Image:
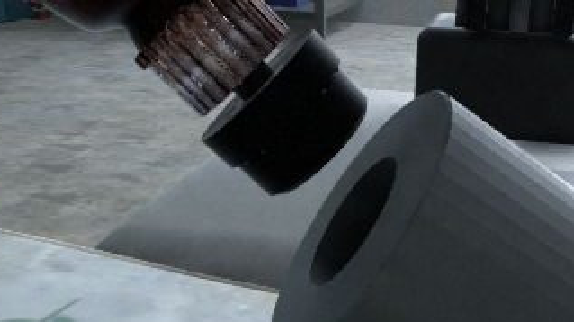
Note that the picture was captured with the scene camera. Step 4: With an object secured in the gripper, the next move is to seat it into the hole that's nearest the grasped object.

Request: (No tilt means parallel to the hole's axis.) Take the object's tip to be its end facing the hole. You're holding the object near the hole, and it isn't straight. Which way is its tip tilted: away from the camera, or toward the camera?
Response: away
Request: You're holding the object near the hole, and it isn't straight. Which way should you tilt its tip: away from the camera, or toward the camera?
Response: toward
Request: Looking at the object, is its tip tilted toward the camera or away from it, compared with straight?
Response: away
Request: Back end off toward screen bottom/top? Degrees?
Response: Toward screen top, 12°
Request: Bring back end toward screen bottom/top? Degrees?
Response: Toward screen bottom, 12°
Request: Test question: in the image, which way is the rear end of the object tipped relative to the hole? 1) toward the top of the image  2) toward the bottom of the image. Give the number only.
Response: 1
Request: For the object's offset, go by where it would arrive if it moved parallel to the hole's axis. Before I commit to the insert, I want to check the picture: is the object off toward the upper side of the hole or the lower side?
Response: It's off toward the upper side in the picture.
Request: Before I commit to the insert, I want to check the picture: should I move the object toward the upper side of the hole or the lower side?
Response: Move it toward the lower side in the picture.
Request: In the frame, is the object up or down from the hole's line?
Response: It's up from the line in the frame.
